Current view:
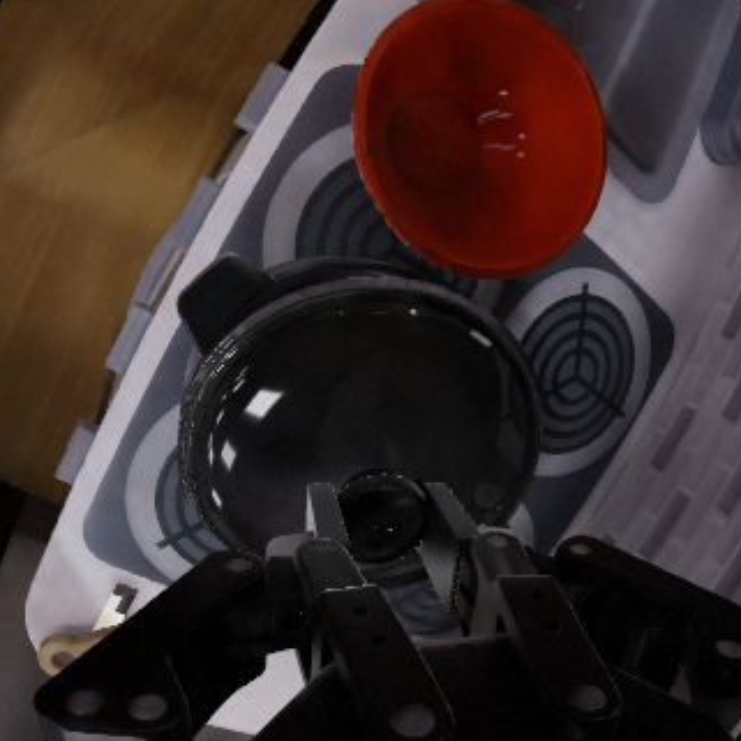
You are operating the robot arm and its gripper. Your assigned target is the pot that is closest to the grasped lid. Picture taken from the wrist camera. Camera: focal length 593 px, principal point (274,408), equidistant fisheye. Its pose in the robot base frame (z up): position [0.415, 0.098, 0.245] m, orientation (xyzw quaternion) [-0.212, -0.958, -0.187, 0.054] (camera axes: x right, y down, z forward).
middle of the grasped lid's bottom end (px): (365,453)
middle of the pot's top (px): (350,433)
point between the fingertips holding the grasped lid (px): (375,515)
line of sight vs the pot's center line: 29 deg
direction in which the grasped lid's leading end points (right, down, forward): [0.00, -0.53, 0.85]
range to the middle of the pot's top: 21.1 cm
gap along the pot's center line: 18.9 mm
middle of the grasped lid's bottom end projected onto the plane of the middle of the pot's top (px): (348,431)
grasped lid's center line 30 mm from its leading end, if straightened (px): (399,495)

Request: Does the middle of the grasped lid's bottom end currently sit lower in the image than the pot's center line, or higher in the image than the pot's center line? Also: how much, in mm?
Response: higher, 1.0 mm

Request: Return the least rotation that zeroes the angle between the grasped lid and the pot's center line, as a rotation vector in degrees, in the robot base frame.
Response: [7, -14, 0]

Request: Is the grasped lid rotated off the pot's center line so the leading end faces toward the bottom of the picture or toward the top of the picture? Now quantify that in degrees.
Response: up, 12 deg

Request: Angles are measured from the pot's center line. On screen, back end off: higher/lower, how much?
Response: Lower, 12°

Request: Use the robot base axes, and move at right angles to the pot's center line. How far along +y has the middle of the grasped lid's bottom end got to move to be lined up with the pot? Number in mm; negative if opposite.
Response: +1.3

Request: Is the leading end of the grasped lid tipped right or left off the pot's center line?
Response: right

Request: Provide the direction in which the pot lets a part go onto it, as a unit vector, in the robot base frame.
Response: [0.00, 0.00, -1.00]

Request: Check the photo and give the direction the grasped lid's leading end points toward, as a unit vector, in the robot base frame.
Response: [-0.25, -0.12, -0.96]

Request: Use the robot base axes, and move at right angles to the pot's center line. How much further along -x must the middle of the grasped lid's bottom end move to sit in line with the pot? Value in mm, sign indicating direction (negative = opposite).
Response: +0.5
